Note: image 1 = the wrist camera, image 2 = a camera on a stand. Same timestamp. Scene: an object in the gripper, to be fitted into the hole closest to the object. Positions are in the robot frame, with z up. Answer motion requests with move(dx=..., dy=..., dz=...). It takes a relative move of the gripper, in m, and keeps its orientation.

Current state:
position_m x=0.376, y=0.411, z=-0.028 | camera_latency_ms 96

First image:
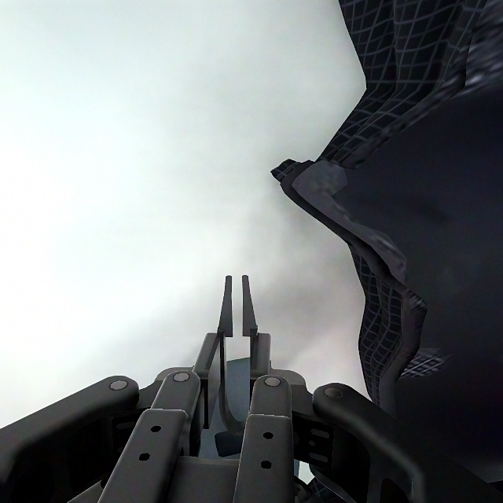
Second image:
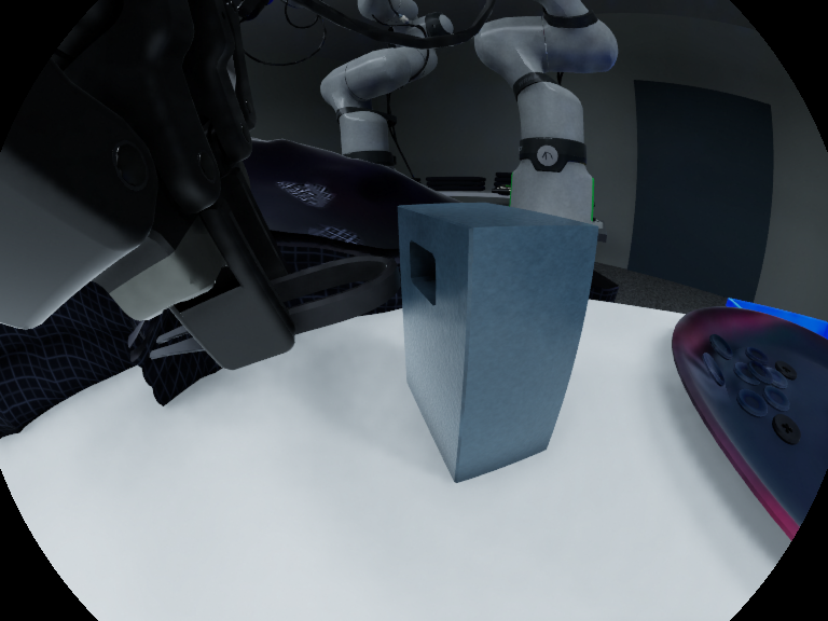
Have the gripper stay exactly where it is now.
move(dx=0.000, dy=0.000, dz=0.000)
